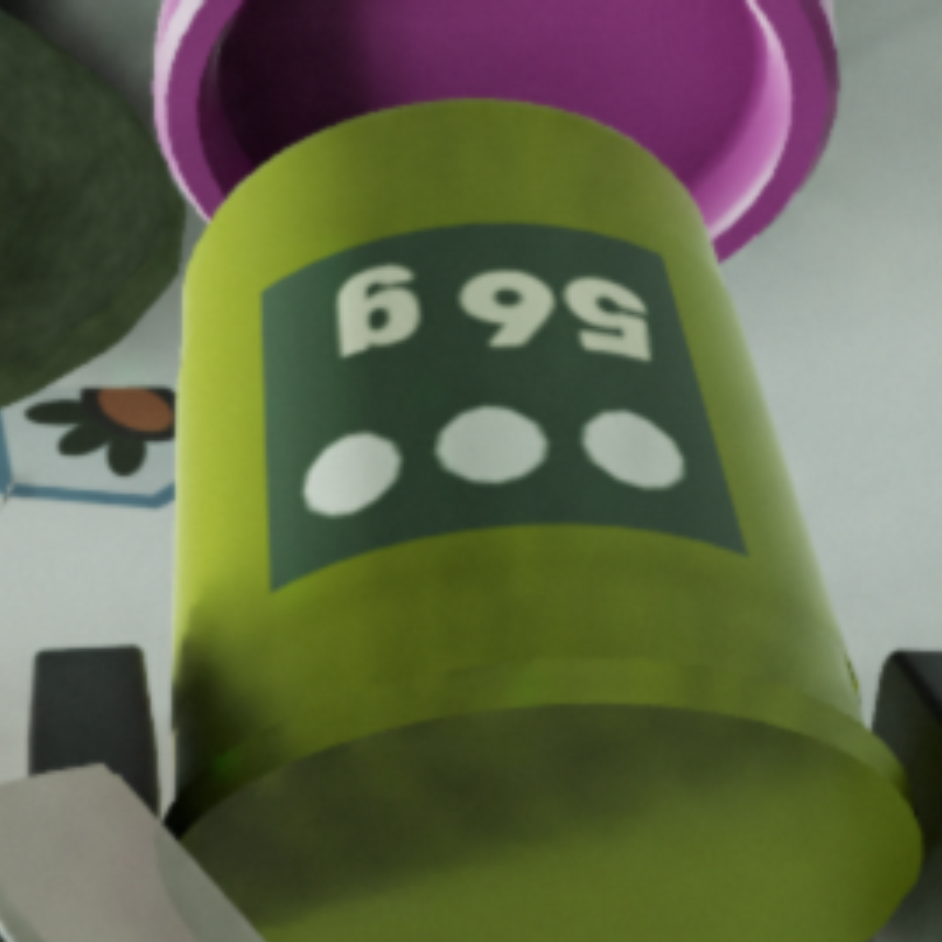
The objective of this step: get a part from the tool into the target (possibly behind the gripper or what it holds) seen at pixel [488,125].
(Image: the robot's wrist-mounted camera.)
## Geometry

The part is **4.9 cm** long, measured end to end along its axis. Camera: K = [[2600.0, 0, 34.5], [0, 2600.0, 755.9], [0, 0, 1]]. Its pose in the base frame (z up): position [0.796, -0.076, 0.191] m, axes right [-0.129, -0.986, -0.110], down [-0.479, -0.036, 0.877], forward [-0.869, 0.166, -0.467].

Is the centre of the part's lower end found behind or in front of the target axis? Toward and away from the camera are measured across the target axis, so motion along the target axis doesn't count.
In front
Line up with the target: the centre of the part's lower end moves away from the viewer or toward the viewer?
Away
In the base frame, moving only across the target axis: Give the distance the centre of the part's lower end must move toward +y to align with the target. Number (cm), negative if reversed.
-0.29
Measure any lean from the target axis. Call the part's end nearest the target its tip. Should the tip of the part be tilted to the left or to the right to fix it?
The tip should be tilted to the right.
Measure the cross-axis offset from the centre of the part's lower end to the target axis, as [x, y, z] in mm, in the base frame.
[-1.2, -2.9, 0.0]
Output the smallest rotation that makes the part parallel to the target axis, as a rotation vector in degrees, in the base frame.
[-6, -1, 0]
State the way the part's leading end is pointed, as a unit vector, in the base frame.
[-0.01, 0.11, -0.99]
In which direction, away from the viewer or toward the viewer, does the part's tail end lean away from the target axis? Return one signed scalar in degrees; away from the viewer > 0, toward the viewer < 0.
-1
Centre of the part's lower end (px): [441, 277]
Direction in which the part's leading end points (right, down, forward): [0.00, -0.87, 0.50]
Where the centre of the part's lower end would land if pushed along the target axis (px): [449, 114]
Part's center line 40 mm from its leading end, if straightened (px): [418, 771]
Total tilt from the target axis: 6°
